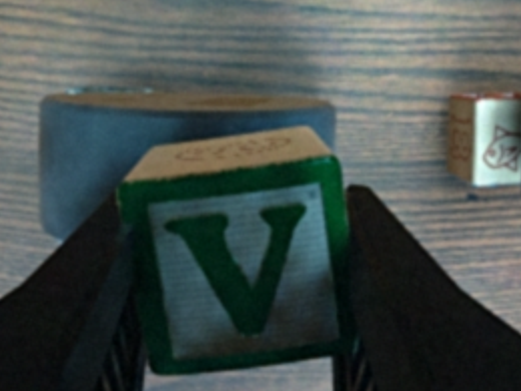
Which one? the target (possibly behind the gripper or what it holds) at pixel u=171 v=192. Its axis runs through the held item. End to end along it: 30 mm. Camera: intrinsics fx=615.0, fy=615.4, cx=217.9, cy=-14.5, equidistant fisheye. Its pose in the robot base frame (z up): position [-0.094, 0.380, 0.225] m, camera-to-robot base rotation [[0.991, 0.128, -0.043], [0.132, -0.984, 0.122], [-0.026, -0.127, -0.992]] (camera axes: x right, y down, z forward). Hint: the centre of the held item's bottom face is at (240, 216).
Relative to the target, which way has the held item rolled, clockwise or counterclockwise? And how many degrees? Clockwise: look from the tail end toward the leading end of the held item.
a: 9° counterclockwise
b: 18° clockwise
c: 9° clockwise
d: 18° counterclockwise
a
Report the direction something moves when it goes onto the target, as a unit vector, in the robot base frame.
[0.00, 0.00, -1.00]
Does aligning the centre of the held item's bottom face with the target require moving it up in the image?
Yes
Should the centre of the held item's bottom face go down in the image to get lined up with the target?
No
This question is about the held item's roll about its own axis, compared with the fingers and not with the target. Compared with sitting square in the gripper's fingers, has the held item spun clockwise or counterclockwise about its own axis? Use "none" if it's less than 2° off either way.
Counterclockwise
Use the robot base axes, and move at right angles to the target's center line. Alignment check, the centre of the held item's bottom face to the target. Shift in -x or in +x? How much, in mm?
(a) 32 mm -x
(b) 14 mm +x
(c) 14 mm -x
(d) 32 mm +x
c
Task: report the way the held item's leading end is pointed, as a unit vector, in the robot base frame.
[0.00, 0.03, -1.00]
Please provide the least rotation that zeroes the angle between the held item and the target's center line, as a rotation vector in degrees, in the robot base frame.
[-2, 0, 0]
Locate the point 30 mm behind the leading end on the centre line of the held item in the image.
(241, 276)
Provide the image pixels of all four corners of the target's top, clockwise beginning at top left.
(129, 111), (217, 114), (214, 270), (128, 266)
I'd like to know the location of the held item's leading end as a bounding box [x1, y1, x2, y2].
[146, 123, 331, 299]
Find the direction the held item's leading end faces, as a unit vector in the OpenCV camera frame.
[0.03, 0.10, 0.99]
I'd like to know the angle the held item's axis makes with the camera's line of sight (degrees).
16°
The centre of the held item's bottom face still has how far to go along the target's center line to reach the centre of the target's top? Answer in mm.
Can't tell exactly when looking along the axis: about 4 to 17 mm. A look from the side would help.
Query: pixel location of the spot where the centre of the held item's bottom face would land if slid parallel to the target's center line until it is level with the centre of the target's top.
(240, 200)
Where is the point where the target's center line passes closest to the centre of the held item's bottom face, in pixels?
(164, 207)
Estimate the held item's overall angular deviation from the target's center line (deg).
2°
